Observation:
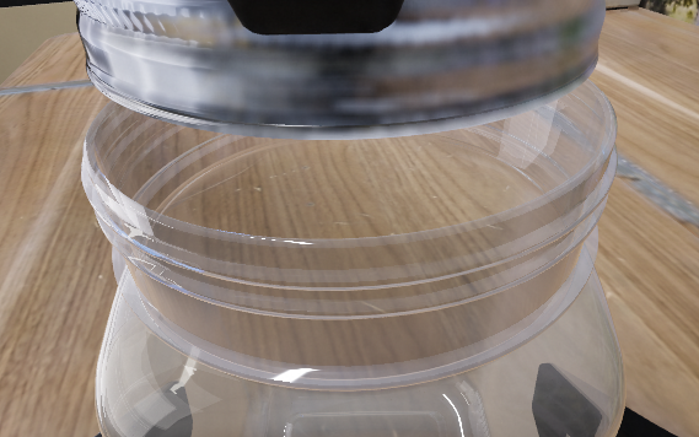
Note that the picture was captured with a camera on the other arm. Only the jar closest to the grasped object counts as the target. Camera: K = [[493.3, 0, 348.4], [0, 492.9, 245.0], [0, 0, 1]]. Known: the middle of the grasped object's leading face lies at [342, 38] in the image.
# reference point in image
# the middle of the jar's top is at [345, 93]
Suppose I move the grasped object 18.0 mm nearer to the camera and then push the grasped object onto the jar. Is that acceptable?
Yes. It's already straight, so go ahead.

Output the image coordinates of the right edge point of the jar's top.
[595, 80]

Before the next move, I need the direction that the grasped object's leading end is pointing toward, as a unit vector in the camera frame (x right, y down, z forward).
[0.02, 0.79, 0.61]

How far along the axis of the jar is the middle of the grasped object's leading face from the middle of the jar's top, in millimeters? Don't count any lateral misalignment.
3.6 mm

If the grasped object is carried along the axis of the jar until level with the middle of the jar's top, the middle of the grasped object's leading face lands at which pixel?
[343, 58]
